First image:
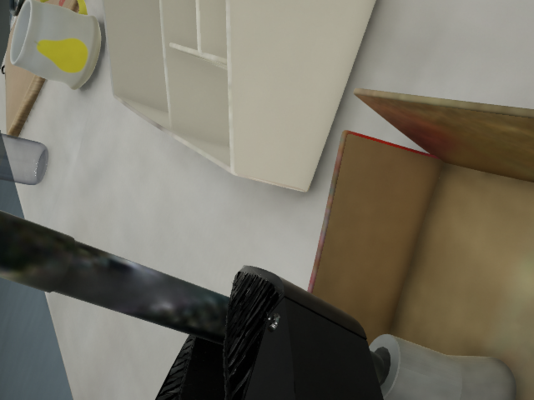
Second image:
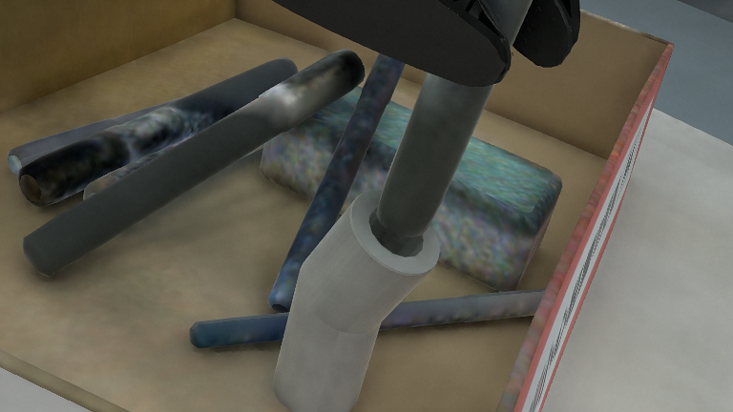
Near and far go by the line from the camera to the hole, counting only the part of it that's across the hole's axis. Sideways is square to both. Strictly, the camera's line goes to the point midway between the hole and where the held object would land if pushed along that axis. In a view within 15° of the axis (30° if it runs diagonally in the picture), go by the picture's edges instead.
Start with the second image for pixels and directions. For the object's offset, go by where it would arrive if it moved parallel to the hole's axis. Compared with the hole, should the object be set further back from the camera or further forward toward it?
Further forward

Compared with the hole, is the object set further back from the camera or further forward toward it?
Further back

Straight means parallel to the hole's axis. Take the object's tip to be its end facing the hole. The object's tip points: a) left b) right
b

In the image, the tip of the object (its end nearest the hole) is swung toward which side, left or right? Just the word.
right
